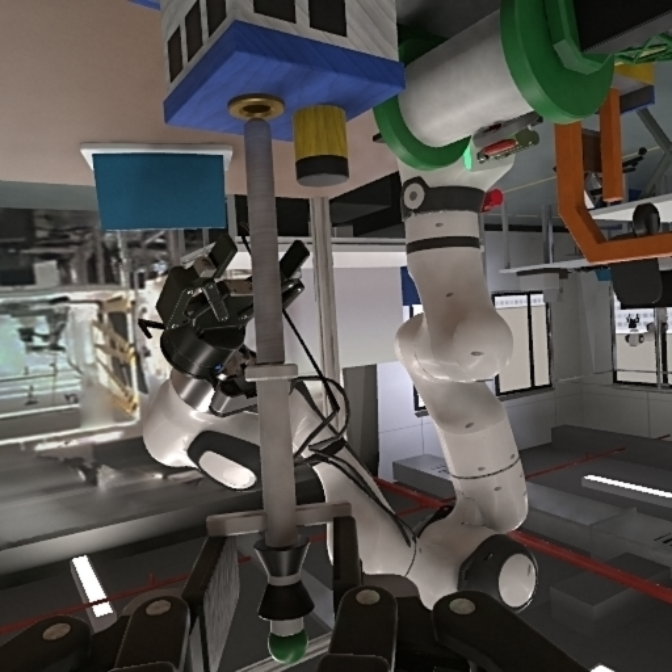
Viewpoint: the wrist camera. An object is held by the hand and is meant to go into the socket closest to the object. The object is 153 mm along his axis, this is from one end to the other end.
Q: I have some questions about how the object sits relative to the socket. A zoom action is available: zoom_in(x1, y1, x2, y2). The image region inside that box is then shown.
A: zoom_in(170, 70, 320, 220)
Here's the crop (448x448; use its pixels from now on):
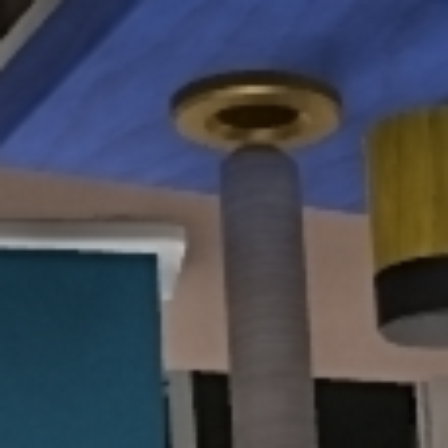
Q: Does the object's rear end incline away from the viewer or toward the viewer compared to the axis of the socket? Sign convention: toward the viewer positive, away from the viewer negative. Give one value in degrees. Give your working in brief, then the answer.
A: If it were straight, the object would be seen about 71° from end-on
It's seen about 64° from end-on
Its rear end leans 71 - 64 = 7° toward the viewer, so its leading end points away from the viewer
=> 7
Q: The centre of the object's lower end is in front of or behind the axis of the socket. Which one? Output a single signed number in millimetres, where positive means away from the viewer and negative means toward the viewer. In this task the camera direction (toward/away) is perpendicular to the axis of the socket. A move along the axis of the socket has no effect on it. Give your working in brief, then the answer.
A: Leading end at (257, 152), socket at (258, 123)
Gap along the axis ≈ 3.7 mm
Pushed straight in, it lands at (255, 114)
Its miss has a component of 9.0 px toward the viewer
Scale that way ≈ 3.71 px/mm
Offset = 9.0 / 3.71 = 2.4 mm
=> -2.4
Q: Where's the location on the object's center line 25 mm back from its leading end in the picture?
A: (272, 398)
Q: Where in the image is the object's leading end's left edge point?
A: (219, 152)
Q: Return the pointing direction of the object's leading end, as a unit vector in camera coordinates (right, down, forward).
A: [-0.07, -0.99, 0.08]
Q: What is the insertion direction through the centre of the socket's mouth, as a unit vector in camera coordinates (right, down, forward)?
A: [-0.07, -1.00, -0.04]
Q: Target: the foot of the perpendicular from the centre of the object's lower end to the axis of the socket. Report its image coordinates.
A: (260, 160)
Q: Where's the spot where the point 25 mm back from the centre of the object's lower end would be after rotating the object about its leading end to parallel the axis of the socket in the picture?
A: (275, 406)
